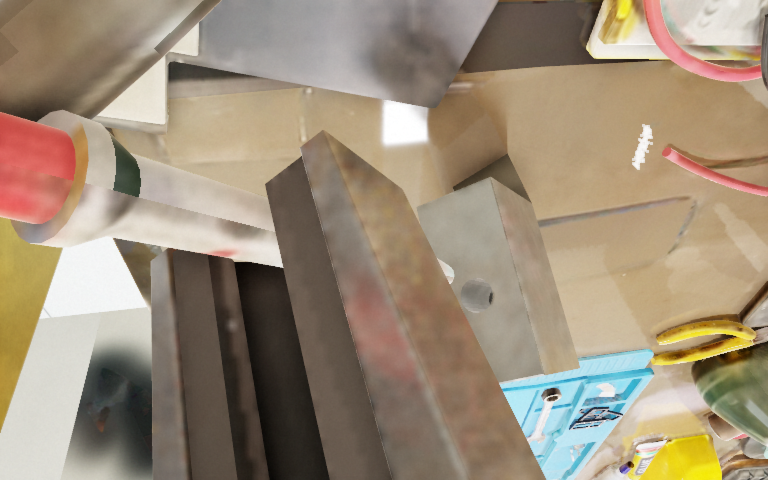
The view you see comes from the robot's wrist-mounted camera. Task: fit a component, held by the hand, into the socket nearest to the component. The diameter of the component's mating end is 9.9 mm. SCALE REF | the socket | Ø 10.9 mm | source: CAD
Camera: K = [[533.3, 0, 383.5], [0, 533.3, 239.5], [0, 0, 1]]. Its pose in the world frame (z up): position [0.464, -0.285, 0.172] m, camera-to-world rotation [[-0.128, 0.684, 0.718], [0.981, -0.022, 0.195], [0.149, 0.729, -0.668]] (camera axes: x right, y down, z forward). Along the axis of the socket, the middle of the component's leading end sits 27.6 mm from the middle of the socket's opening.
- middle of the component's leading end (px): [443, 275]
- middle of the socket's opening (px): [476, 295]
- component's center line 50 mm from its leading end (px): [344, 250]
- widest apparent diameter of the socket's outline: 35 px
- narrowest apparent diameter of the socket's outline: 32 px
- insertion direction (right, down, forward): [0.55, 0.15, 0.82]
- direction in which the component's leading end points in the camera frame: [0.48, 0.15, 0.86]
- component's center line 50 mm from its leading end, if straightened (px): [328, 251]
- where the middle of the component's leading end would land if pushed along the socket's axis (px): [483, 283]

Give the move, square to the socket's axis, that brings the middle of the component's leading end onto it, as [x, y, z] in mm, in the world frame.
[3.3, -2.0, 1.9]

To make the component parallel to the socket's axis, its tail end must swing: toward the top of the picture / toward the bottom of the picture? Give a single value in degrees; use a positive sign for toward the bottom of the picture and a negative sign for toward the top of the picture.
1

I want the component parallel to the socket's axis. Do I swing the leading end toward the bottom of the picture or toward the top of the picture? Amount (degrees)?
up, 1°

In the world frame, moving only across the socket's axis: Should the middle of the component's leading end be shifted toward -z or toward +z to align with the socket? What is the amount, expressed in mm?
+z, 1.9 mm

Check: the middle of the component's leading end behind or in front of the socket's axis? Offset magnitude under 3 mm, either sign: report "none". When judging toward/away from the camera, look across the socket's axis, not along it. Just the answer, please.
none

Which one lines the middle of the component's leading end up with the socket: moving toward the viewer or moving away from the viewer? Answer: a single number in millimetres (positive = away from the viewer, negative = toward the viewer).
1.7

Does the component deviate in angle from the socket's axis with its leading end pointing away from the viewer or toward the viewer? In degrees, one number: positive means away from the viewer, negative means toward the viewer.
4

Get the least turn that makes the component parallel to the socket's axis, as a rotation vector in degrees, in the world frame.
[3, 0, 4]
